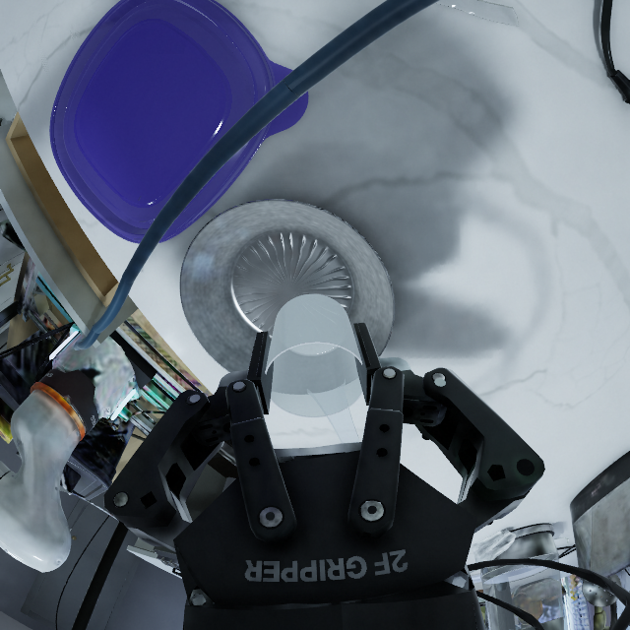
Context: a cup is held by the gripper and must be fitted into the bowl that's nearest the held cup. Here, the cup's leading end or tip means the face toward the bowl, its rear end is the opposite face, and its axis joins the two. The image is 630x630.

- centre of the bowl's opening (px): (279, 313)
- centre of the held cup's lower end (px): (312, 326)
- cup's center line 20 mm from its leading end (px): (313, 347)
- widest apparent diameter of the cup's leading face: 74 px
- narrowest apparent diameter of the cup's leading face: 62 px
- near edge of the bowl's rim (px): (316, 208)
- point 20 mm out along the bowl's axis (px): (270, 332)
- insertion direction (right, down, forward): [0.15, -0.51, 0.85]
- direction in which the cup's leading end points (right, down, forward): [-0.04, -0.51, 0.86]
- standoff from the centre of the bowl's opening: 4.0 mm
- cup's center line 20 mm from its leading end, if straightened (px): (306, 346)
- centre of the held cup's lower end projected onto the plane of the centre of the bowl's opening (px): (313, 322)
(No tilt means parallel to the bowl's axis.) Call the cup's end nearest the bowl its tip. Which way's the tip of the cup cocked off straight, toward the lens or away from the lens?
Away
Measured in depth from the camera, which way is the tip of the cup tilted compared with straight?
Away from the camera
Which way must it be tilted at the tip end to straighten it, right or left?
right
